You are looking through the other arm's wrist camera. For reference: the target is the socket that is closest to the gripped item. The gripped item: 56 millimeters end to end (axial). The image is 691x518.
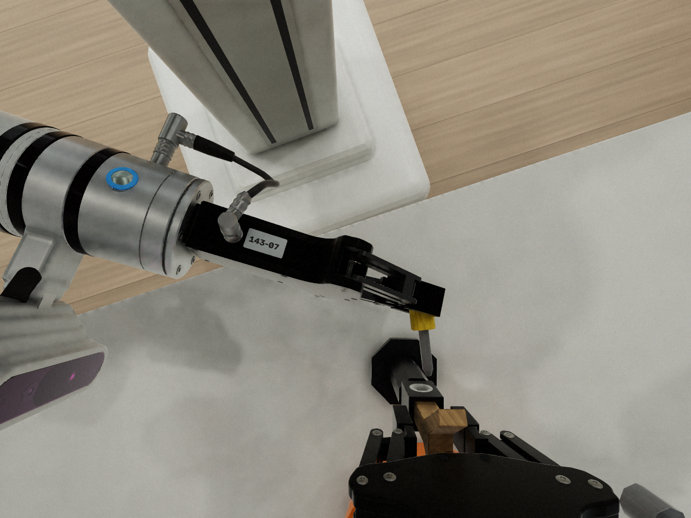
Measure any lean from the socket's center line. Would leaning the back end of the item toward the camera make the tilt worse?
No
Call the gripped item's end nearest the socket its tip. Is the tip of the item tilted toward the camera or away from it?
toward
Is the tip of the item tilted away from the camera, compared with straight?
No
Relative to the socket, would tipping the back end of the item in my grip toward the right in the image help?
Yes
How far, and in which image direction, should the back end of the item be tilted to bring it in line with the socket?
7° to the right
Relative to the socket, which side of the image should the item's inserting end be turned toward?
Left
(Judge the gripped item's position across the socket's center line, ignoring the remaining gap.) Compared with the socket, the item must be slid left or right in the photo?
Left
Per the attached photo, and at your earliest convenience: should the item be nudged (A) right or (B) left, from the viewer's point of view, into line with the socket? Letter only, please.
B
